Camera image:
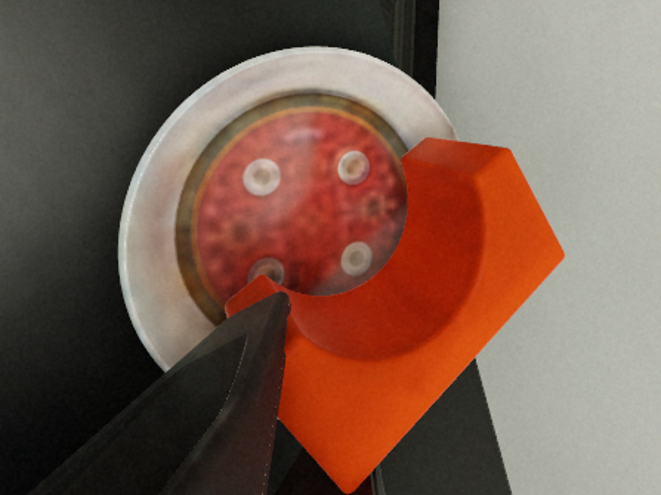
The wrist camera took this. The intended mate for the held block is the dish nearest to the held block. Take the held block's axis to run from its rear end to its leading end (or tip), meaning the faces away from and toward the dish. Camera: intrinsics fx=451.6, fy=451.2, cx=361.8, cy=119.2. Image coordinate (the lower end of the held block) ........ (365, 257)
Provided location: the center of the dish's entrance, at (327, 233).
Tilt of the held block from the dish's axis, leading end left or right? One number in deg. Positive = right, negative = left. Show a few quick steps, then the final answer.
Leading end at (365, 257)
20 mm back along its center line: (409, 290)
If it were straight, that would be at (410, 288)
The difference has a component of 1.0 px left
At about 4.45 px/mm, that's 1.0 / 4.45 = 0.2 mm
Its rear end leans asin(0.2 / 20) = 1° that way, so its leading end points right
So: 1

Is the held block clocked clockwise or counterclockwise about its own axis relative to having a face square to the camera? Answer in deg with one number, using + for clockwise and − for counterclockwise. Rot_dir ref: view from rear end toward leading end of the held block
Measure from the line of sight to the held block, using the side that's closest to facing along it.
16

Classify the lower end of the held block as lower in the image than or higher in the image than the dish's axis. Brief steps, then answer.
Leading end at (365, 257), dish at (327, 233)
Gap along the axis ≈ 2.8 mm
Pushed straight in, it lands at (360, 254)
Its miss has a component of 25.9 px down in the image
Scale that way ≈ 4.16 px/mm
Offset = 25.9 / 4.16 = 6.2 mm
So: Lower
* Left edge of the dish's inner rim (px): (127, 259)
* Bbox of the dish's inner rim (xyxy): [131, 56, 468, 411]
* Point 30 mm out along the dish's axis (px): (390, 277)
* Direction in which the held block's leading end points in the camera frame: [-0.42, -0.04, 0.91]
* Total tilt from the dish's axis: 1°
